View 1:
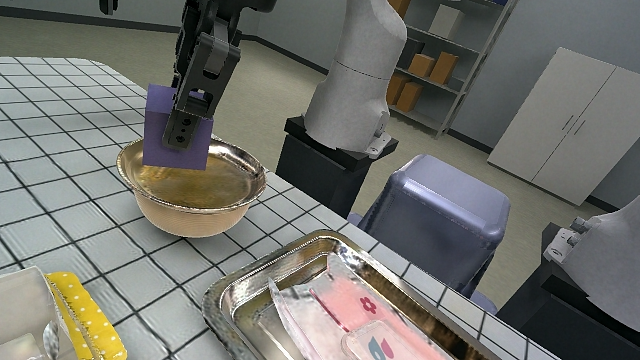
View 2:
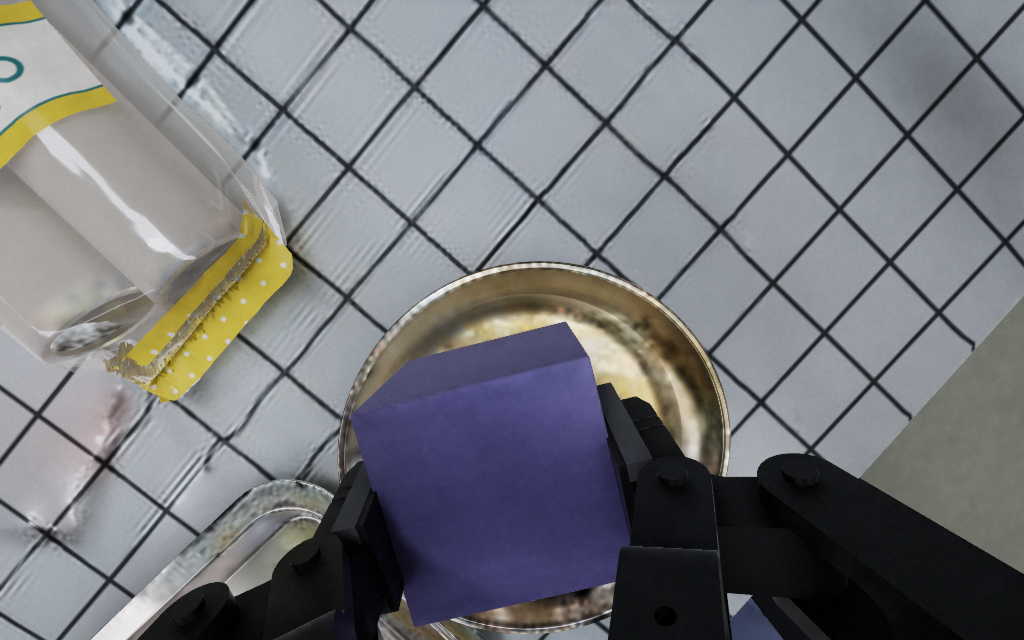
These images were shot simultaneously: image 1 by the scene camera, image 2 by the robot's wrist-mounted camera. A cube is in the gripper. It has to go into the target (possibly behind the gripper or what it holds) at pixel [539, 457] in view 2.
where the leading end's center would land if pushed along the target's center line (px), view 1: [173, 167]
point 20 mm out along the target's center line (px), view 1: [201, 148]

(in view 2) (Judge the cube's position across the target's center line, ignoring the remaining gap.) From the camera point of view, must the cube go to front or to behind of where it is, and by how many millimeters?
To behind, 23 mm

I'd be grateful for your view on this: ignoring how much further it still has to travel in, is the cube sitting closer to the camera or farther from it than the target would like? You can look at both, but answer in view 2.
closer
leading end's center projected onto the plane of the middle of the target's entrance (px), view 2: [504, 401]
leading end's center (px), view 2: [505, 417]
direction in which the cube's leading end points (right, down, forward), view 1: [-0.33, 0.79, 0.52]
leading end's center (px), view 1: [175, 152]
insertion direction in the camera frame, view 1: [-0.30, 0.82, 0.48]
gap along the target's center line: 18 mm

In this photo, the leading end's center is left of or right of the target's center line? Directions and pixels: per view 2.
left

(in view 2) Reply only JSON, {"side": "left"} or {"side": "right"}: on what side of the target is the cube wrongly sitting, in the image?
{"side": "left"}
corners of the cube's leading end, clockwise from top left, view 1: [145, 134], [201, 140], [205, 170], [142, 165]
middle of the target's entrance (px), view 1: [198, 166]
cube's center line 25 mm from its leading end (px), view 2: [503, 448]

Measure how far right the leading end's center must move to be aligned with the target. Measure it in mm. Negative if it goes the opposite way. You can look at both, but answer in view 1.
23

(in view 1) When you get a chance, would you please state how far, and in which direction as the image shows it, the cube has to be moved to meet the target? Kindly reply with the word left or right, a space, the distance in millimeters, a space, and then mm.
right 23 mm
